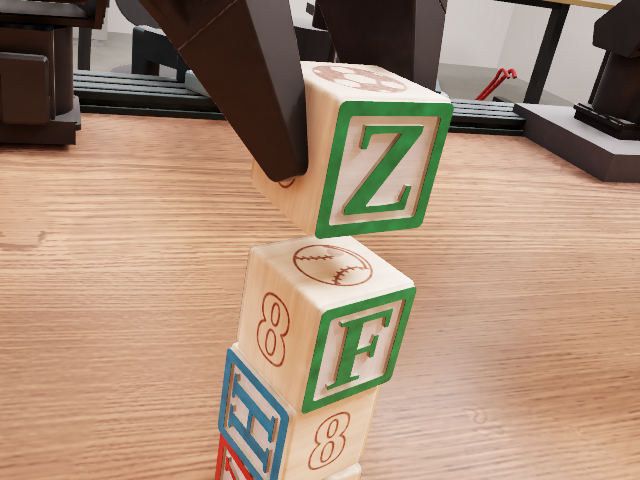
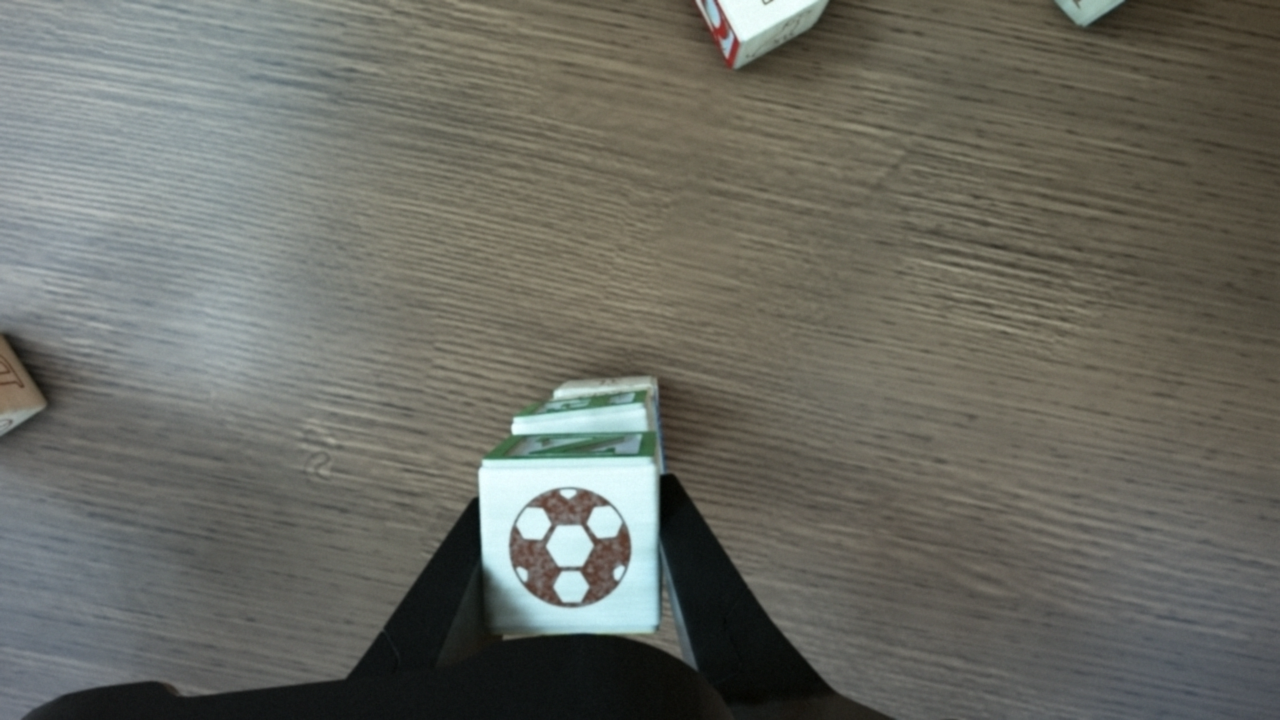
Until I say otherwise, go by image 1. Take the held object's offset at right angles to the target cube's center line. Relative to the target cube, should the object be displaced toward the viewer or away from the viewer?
Toward the viewer

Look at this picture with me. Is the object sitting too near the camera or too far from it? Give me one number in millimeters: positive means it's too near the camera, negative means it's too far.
-2 mm

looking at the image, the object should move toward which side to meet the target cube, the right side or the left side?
the right side

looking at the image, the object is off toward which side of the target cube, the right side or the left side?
the left side

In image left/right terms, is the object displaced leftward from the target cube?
Yes

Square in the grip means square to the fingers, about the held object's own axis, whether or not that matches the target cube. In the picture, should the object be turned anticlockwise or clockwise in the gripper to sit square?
anticlockwise

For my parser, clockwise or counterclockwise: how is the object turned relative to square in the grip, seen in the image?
clockwise

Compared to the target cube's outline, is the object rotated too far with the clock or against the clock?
with

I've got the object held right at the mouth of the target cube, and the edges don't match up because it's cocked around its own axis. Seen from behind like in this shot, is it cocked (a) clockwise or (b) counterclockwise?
a
